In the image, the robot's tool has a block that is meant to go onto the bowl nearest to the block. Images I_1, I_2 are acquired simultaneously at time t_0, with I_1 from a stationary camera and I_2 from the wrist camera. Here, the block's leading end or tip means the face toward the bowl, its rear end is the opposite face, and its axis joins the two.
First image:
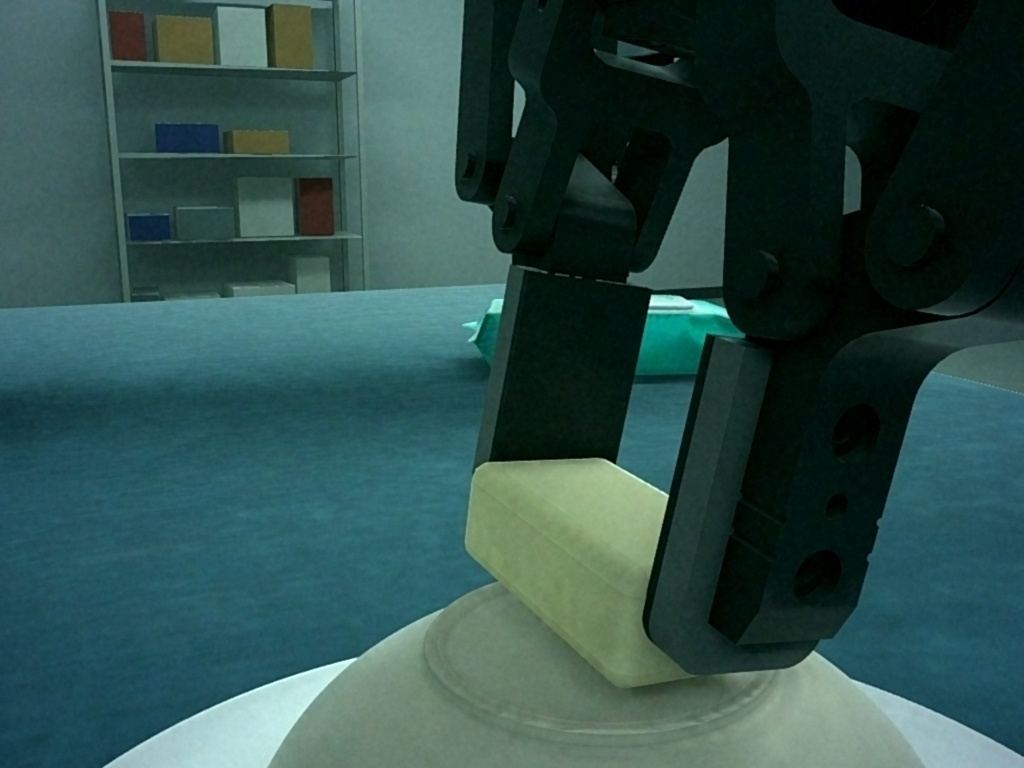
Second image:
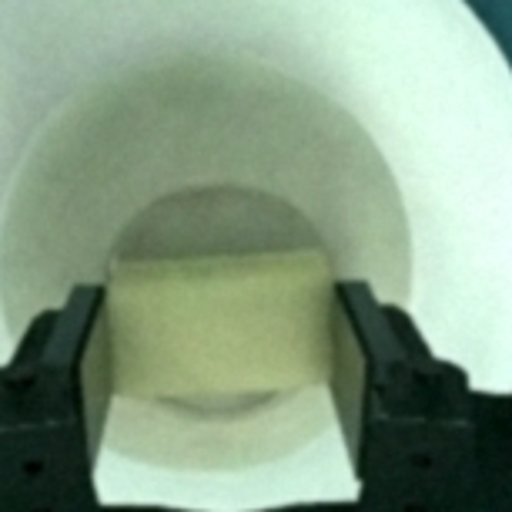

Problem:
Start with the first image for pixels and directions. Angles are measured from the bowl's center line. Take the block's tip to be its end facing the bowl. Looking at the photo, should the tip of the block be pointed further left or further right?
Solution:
It should be pointed further right.

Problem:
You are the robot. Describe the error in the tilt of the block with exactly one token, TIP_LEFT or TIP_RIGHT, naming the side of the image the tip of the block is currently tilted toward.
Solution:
TIP_LEFT

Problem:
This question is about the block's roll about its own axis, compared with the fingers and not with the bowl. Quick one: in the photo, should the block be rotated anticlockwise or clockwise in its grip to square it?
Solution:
It should be rotated clockwise in its grip.

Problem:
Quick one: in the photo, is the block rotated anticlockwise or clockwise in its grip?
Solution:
It's rotated anticlockwise in its grip.
